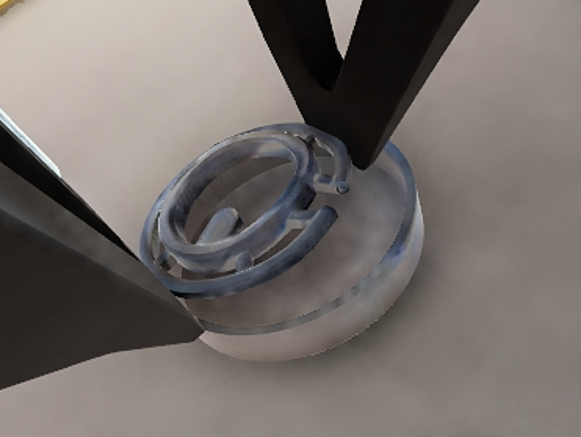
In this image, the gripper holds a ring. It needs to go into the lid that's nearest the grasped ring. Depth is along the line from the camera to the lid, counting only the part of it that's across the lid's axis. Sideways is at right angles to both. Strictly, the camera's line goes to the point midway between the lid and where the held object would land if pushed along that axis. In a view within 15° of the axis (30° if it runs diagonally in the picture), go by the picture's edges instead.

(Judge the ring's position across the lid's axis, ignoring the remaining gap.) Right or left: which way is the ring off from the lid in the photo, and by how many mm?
Left, 3.4 mm

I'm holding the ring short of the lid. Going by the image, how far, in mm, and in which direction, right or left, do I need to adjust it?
3.4 mm, right

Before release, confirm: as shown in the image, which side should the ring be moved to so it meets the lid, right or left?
Right

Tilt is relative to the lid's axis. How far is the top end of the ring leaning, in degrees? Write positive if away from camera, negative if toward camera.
+6°

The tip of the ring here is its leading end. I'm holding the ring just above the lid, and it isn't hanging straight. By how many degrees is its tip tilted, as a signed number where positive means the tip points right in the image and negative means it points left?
2°

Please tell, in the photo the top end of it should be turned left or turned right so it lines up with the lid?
right

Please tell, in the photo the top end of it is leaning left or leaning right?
left
